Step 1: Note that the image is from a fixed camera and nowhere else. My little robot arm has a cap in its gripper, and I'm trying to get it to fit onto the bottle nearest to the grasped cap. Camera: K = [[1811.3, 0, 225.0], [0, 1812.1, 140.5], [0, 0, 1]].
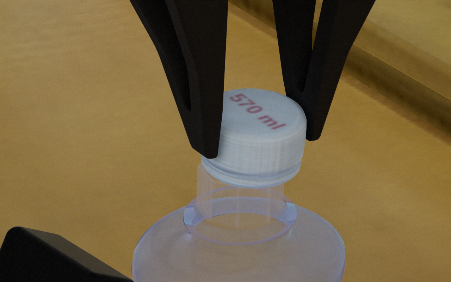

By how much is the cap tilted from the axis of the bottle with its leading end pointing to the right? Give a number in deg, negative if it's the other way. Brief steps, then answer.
Leading end at (250, 161)
10 mm back along its center line: (252, 135)
If it were straight, that would be at (251, 133)
The difference has a component of 1.3 px to the right
At about 3.16 px/mm, that's 1.3 / 3.16 = 0.4 mm
Its top leans asin(0.4 / 10) = 2° that way, so its leading end points to the left
Answer: -2

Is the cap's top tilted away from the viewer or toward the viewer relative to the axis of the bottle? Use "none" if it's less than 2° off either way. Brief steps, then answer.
If it were straight, the cap would be seen about 63° from end-on
It's seen about 58° from end-on
Its top leans 63 - 58 = 5° toward the viewer, so its leading end points away from the viewer
Answer: Toward
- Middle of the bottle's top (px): (241, 167)
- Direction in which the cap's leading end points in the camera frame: [-0.06, 0.85, 0.52]
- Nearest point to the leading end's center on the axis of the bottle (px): (241, 162)
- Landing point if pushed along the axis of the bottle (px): (250, 167)
